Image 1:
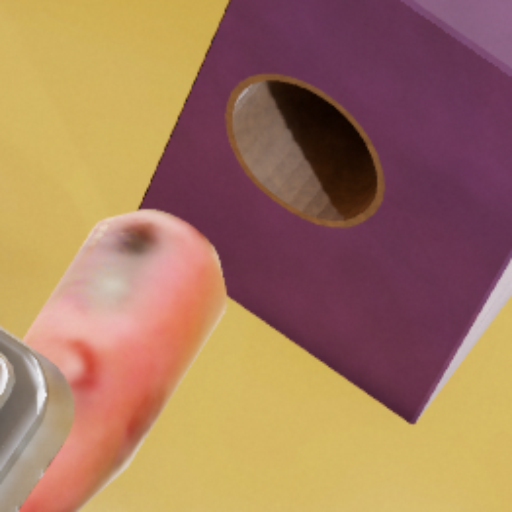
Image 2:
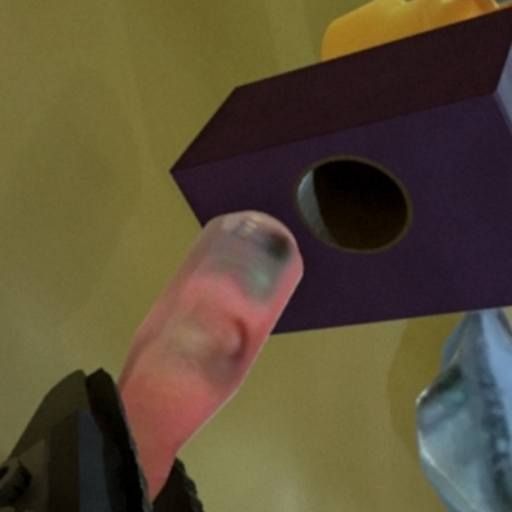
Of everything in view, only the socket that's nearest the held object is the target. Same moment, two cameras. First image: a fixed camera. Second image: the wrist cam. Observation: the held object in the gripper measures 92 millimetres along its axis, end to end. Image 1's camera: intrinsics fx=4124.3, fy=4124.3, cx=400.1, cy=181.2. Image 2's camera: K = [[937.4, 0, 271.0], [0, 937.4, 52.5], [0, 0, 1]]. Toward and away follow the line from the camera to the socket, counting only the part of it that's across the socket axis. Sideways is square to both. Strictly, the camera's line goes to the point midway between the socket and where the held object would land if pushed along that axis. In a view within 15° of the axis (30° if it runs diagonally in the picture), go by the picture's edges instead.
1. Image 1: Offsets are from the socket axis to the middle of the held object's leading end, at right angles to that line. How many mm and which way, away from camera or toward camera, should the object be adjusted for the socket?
13.3 mm toward the camera.
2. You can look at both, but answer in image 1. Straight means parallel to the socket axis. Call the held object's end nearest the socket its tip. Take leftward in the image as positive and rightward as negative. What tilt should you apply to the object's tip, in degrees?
-6°
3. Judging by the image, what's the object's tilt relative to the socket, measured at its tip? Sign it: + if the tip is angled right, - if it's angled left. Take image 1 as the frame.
-6°
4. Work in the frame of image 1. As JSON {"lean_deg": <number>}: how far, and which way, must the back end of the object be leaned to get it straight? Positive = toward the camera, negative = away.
{"lean_deg": 7}
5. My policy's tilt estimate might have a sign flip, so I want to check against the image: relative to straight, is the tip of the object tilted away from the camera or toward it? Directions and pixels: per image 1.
The tip is tilted toward the camera.
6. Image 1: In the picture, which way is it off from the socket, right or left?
left
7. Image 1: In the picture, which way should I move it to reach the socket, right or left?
right
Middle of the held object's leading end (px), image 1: [176, 244]
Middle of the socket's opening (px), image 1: [305, 152]
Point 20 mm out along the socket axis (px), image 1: [230, 243]
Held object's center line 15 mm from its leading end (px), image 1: [123, 325]
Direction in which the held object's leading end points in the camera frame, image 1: [0.46, -0.74, 0.49]
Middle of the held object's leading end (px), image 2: [262, 236]
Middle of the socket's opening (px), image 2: [352, 206]
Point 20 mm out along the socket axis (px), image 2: [323, 265]
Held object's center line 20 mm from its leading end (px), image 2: [217, 308]
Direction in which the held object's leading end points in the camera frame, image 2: [0.43, -0.57, 0.70]
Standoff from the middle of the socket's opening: 17.1 mm
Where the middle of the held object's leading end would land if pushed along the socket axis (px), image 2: [291, 188]
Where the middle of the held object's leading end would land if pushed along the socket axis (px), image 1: [239, 168]
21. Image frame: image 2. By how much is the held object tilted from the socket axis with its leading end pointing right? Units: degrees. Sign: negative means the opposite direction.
1
